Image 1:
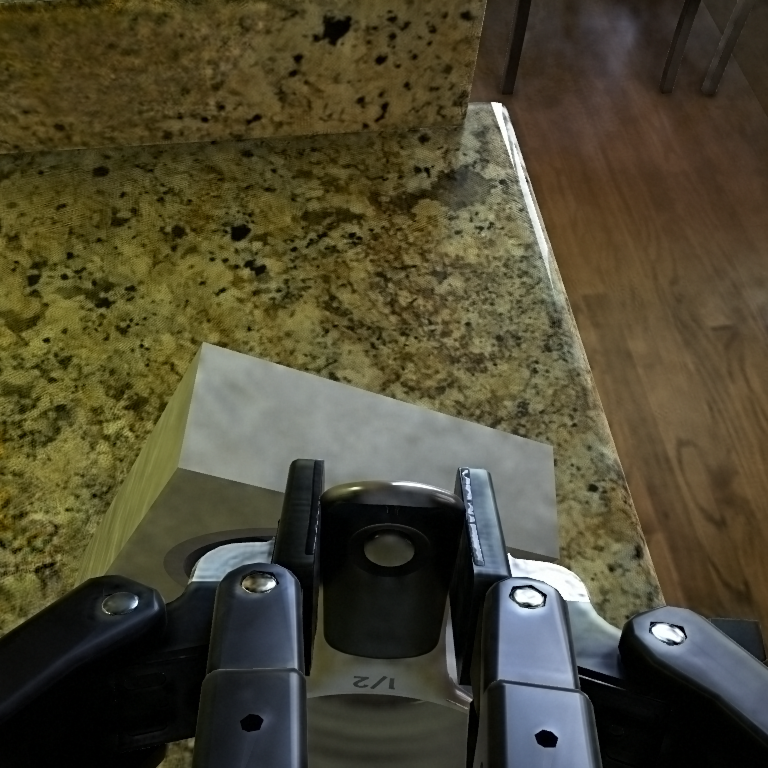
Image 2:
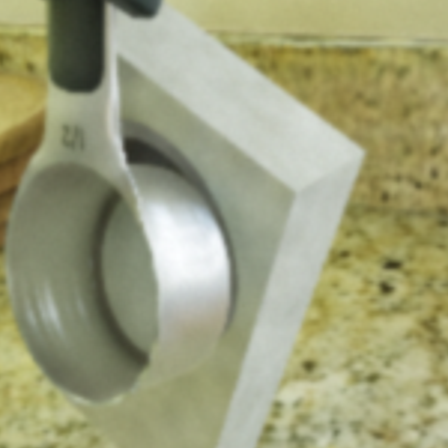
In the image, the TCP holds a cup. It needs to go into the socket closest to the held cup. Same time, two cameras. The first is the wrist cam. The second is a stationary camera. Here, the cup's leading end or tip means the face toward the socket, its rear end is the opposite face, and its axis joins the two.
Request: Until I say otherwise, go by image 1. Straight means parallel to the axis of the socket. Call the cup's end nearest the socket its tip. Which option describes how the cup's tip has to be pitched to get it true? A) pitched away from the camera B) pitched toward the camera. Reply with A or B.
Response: B
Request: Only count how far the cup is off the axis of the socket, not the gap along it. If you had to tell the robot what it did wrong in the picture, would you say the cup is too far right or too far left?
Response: I'd say it's too far right.
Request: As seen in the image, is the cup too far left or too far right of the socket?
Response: Too far right
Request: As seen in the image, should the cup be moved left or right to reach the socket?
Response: Left
